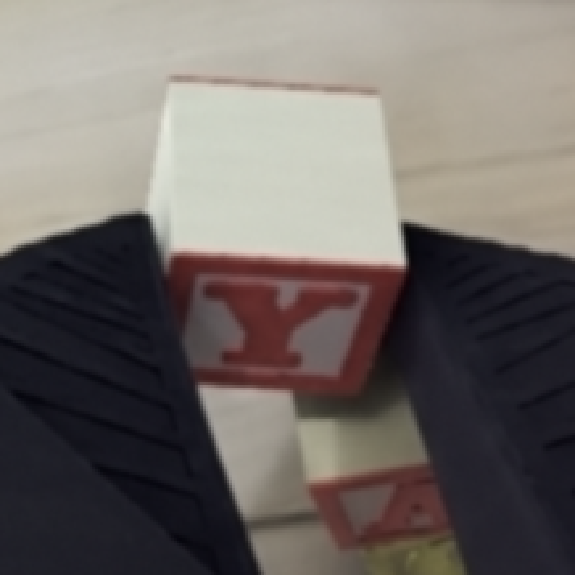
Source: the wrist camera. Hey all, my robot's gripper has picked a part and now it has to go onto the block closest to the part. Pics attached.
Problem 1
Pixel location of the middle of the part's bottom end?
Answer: x=247, y=297
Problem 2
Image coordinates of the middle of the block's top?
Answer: x=391, y=371
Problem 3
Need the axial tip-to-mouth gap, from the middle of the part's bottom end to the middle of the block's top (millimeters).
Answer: 13
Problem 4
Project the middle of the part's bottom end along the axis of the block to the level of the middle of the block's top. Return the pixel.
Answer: x=264, y=335
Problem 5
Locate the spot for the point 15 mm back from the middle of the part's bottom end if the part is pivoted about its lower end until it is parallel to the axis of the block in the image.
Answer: x=225, y=250
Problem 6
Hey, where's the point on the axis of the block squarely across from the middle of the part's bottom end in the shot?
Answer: x=379, y=333
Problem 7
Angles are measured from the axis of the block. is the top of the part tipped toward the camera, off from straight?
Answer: no
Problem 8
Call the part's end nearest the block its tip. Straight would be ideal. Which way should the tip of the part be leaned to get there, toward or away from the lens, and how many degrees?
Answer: Away from the lens, 3°
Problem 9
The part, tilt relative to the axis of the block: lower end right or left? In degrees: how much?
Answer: 22 degrees left
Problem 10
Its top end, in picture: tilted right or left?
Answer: right
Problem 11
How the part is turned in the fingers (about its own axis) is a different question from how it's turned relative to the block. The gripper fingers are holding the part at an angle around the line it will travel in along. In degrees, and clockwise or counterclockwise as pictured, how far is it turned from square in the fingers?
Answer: 4 degrees, clockwise
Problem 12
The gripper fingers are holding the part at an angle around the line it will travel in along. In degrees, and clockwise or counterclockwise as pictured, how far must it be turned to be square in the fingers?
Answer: 4 degrees, counterclockwise
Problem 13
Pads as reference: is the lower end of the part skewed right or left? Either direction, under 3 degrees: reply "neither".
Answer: neither
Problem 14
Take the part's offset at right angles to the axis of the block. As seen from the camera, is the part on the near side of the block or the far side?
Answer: far
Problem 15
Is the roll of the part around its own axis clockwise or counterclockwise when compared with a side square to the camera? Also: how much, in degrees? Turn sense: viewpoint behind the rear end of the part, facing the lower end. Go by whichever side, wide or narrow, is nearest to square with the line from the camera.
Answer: 15 degrees counterclockwise
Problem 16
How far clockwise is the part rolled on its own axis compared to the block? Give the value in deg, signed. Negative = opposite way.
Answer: 4
